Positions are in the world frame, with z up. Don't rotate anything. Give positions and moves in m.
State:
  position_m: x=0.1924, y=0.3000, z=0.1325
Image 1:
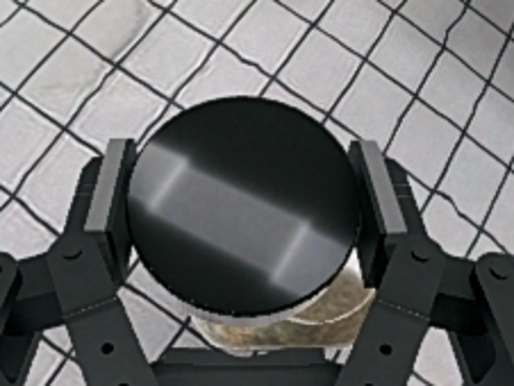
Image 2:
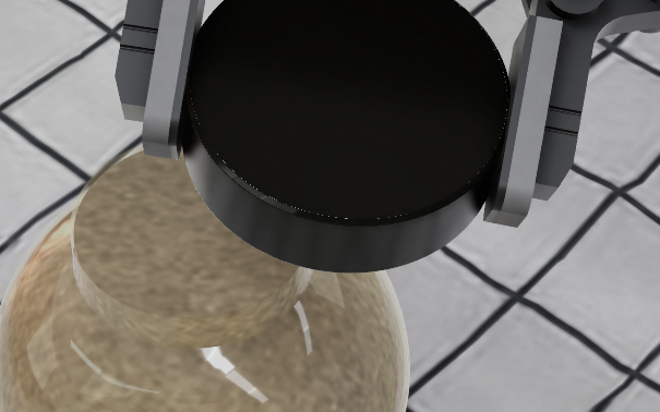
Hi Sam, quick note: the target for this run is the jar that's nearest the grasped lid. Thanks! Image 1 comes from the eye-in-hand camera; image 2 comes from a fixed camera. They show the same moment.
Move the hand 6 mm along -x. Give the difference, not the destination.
x=-0.0060, y=0.0000, z=0.0000
